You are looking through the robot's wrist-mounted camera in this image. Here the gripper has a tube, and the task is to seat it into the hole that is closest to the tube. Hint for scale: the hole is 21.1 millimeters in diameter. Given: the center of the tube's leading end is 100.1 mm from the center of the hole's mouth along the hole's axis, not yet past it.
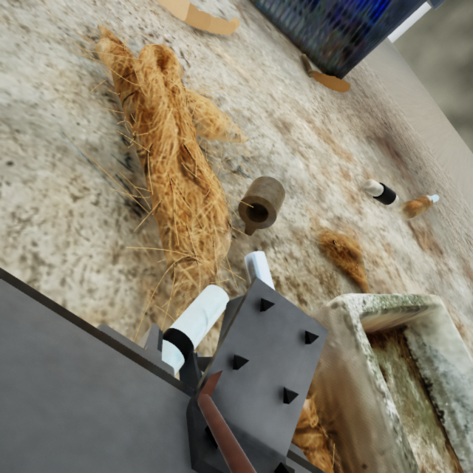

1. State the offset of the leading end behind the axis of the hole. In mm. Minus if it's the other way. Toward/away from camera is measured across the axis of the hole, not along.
0.7
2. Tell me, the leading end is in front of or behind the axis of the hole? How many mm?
0.7 mm behind
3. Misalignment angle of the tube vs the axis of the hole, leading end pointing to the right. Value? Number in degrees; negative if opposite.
10
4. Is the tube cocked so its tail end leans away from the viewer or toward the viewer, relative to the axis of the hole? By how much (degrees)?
4° toward
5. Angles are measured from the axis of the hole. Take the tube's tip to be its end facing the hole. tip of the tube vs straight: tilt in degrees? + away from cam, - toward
+4°
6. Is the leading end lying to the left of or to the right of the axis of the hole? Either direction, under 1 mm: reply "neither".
Right
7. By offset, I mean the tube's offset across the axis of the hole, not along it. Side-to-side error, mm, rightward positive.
1.8 mm
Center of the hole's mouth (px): (256, 213)
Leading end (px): (217, 296)
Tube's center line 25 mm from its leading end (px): (196, 321)
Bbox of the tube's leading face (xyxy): [205, 284, 229, 307]
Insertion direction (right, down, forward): [0.33, -0.60, 0.73]
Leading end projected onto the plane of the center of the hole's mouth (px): (258, 214)
